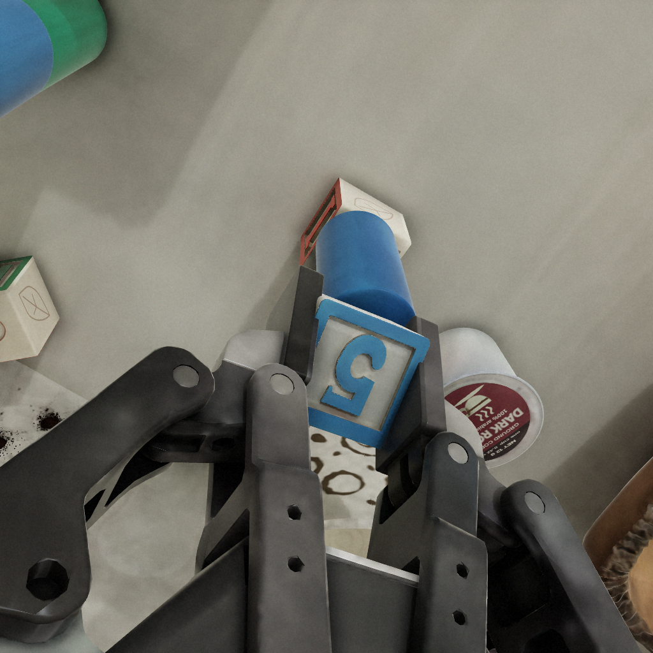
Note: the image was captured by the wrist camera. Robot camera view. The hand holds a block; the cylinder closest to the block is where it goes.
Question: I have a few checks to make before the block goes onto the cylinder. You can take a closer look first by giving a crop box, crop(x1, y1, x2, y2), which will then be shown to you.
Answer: crop(170, 160, 510, 500)
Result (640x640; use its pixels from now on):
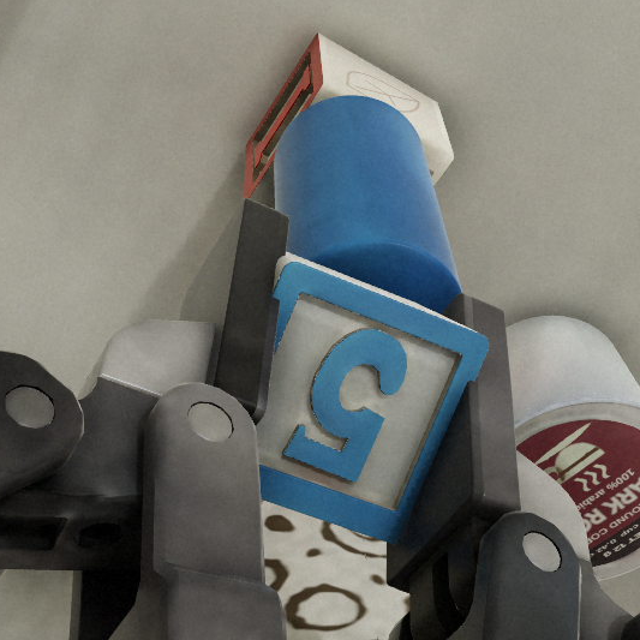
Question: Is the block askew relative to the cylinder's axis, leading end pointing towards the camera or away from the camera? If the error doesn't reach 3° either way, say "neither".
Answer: Away
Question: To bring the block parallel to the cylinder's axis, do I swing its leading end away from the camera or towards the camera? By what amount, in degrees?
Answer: 20.0° towards
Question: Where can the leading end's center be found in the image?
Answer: (299, 364)
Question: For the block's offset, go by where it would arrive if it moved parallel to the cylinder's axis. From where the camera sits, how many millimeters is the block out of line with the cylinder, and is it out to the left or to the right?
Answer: 11.6 mm, to the left
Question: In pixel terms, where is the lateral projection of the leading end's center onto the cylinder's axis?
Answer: (377, 354)
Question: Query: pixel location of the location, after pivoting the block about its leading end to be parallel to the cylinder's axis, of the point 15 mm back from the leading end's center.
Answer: (302, 423)
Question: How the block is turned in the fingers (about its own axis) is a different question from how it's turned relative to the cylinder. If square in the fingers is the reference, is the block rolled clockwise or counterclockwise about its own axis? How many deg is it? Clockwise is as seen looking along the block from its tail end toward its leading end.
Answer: 1.1° counterclockwise
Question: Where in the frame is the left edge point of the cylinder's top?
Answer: (277, 333)
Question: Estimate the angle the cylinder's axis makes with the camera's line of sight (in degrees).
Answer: 31.6
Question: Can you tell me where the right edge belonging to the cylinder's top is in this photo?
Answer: (468, 315)
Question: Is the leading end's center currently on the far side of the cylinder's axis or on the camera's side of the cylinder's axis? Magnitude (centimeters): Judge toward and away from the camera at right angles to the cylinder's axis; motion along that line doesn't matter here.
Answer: 0.04 cm to the far side
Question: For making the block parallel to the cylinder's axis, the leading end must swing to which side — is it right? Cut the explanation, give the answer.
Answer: Yes
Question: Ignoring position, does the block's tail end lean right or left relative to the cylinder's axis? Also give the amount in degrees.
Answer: 12.4° right
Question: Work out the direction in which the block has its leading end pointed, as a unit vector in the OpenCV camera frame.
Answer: [-0.20, -0.16, 0.97]
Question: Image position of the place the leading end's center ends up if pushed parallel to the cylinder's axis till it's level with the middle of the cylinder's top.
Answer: (297, 333)
